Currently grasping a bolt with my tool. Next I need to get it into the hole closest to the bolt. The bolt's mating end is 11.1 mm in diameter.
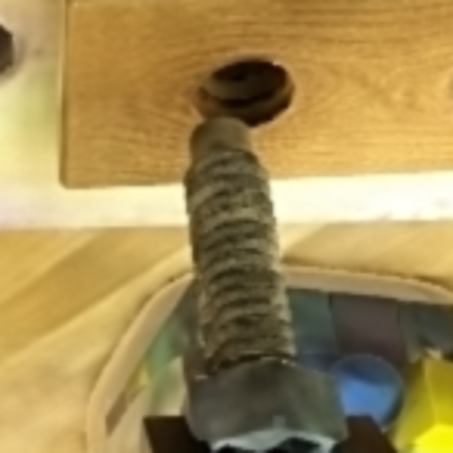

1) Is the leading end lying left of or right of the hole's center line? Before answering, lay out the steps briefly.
Leading end at (219, 134), hole at (244, 96)
Gap along the axis ≈ 6.1 mm
Pushed straight in, it lands at (214, 100)
Its miss has a component of 30.5 px left
Scale that way ≈ 7.37 px/mm
Offset = 30.5 / 7.37 = 4.1 mm
Answer: left
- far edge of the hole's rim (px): (248, 127)
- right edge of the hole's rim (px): (294, 86)
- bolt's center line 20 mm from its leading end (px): (235, 253)
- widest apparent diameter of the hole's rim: 101 px
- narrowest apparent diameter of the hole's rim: 64 px
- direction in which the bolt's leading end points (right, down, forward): [-0.01, -0.87, 0.49]
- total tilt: 1 degree
